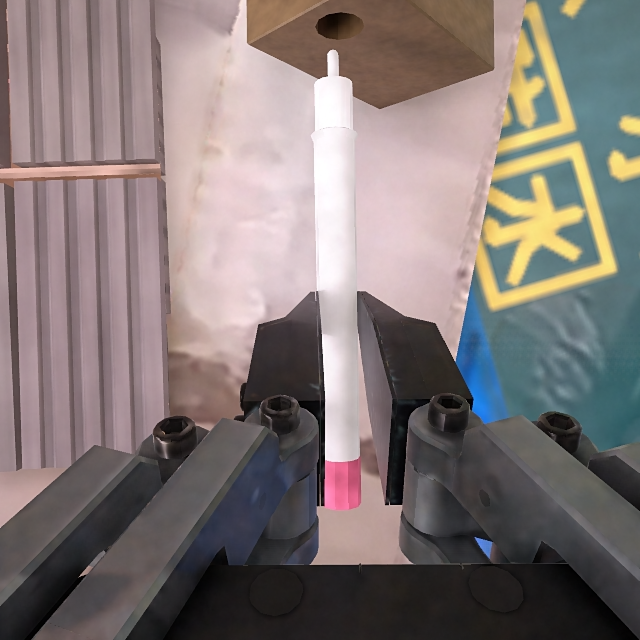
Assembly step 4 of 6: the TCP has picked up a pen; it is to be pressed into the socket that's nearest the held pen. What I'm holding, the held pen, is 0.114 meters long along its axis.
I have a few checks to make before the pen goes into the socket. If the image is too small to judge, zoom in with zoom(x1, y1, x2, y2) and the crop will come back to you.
zoom(210, 0, 510, 300)
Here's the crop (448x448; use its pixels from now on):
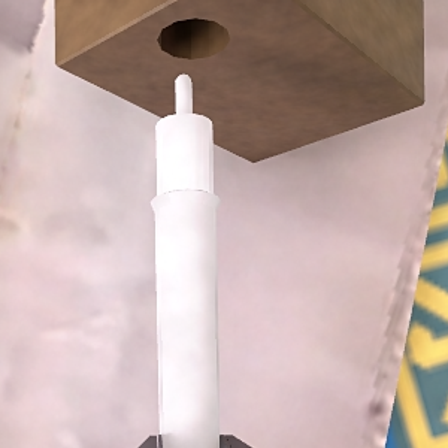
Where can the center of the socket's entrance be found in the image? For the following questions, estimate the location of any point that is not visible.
(193, 39)
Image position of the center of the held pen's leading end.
(183, 75)
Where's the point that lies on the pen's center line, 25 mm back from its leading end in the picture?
(186, 225)
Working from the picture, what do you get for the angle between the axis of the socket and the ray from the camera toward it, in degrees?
61
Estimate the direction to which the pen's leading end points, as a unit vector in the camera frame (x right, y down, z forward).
[-0.02, -1.00, -0.02]
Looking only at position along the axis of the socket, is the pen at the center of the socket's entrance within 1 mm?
No
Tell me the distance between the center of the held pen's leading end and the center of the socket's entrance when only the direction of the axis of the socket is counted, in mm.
7.7
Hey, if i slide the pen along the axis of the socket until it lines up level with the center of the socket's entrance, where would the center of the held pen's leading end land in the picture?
(182, 29)
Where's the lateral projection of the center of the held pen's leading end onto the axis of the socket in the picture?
(194, 84)
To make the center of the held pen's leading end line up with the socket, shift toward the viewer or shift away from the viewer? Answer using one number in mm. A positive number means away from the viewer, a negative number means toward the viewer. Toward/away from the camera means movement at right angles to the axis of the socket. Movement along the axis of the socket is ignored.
+3.2
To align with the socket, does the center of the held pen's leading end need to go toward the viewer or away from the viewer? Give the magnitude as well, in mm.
3.2 mm away
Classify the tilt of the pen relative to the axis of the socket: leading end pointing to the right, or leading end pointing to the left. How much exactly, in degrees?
0 degrees
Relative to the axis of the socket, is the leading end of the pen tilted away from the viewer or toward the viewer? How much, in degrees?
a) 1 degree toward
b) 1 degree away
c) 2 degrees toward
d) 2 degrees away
c
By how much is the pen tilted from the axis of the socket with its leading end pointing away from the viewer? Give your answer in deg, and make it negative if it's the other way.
-2
